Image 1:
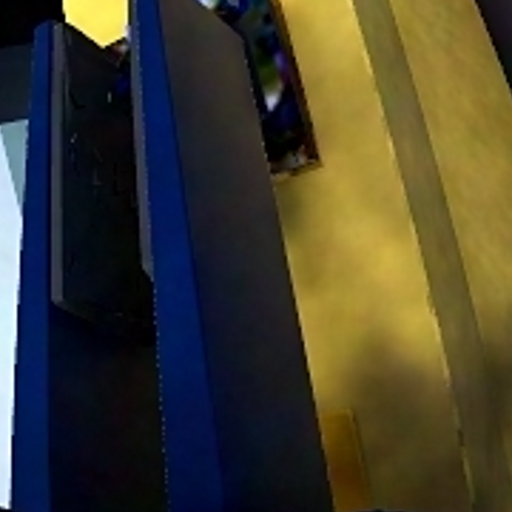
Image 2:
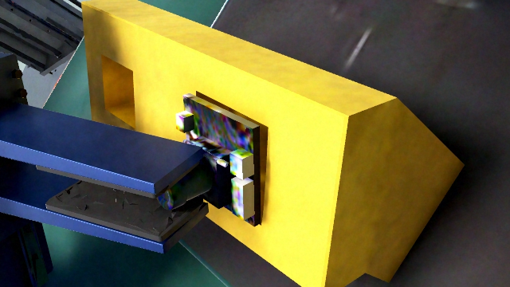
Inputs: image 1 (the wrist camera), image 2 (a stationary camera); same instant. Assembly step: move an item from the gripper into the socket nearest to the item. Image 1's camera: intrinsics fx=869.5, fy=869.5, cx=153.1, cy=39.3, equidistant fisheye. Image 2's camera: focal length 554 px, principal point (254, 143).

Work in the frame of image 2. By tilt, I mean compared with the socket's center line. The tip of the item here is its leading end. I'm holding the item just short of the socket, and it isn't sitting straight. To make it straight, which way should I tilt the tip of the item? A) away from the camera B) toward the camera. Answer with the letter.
A
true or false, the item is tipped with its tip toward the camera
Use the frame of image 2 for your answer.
true
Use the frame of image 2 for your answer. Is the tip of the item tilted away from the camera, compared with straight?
No
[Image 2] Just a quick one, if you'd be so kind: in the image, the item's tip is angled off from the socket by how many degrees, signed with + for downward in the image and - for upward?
-2°
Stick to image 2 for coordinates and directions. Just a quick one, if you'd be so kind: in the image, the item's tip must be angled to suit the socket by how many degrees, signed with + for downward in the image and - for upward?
+2°
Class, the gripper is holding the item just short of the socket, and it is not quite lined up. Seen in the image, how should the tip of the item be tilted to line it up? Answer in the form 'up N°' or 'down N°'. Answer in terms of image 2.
down 2°
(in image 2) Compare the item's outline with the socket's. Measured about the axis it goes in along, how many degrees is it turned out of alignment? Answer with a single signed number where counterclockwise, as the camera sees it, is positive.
+2 degrees
